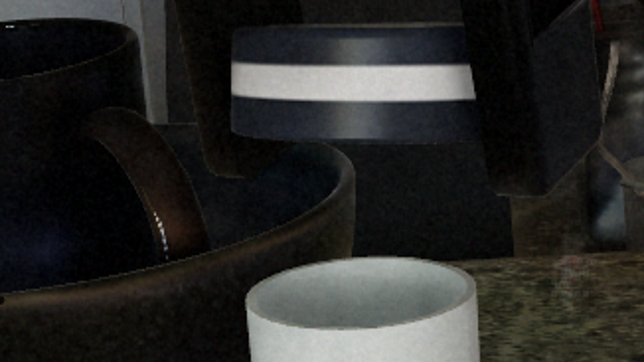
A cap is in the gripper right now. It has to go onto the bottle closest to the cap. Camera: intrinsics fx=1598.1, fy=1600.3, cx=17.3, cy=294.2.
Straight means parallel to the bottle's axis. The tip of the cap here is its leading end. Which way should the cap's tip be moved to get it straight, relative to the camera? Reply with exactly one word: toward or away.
away

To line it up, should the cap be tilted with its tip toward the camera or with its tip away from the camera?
Tilt it 8.5° with its tip away from the camera.

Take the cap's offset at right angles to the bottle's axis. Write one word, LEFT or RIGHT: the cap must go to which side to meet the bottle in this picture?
LEFT

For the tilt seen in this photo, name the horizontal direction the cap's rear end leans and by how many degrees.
Right, 5.2°

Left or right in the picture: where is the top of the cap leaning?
Right

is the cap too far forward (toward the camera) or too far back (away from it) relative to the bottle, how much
too far back, 2.8 mm

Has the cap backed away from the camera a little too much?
Yes

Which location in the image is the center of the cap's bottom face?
(376, 131)

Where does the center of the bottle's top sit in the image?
(359, 291)

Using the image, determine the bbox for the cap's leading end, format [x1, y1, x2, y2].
[231, 121, 528, 144]

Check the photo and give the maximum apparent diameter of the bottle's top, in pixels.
229

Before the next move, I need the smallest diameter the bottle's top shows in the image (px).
71

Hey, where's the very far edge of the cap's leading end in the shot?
(373, 121)

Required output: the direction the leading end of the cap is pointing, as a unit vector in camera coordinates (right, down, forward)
[0.01, 0.98, 0.18]

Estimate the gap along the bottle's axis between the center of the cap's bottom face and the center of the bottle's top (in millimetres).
21.9

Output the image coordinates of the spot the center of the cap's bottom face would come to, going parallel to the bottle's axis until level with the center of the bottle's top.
(386, 282)
